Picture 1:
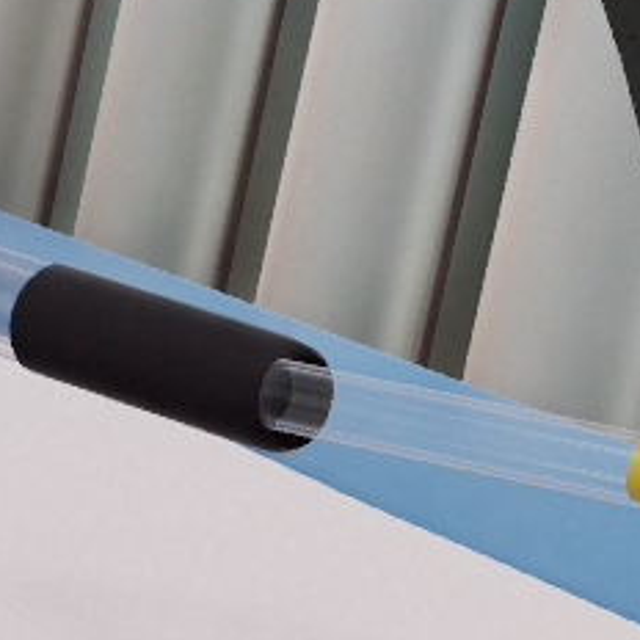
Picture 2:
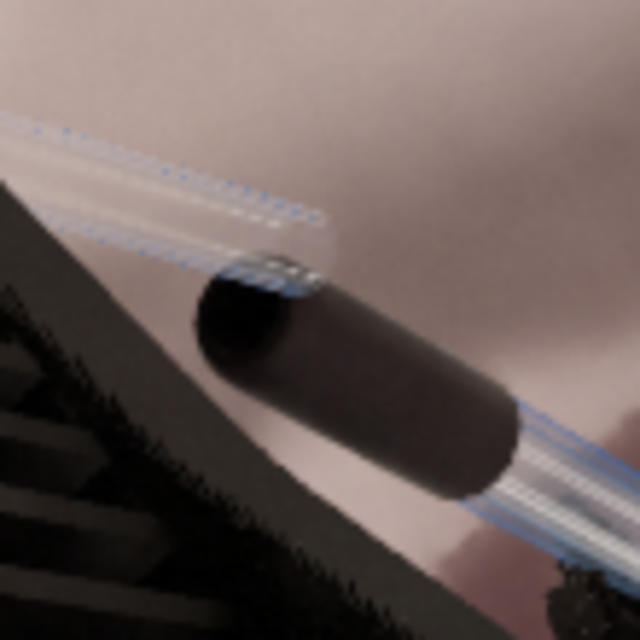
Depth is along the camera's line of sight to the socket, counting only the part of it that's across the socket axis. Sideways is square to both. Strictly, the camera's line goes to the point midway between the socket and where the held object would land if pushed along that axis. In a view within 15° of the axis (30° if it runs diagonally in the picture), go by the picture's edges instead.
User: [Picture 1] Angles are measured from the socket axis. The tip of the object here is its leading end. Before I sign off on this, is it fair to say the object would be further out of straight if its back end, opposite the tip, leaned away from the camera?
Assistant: Yes
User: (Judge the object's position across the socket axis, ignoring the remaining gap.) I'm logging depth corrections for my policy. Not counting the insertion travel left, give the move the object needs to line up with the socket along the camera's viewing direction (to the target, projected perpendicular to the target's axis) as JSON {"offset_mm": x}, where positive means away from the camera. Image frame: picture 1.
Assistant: {"offset_mm": 7}
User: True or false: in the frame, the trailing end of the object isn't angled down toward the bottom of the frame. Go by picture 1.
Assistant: True
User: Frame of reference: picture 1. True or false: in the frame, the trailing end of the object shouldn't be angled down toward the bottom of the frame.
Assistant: False
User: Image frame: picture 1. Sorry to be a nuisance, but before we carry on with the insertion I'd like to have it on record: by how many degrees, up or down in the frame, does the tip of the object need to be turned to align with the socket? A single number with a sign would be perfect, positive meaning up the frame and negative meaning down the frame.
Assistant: +9°
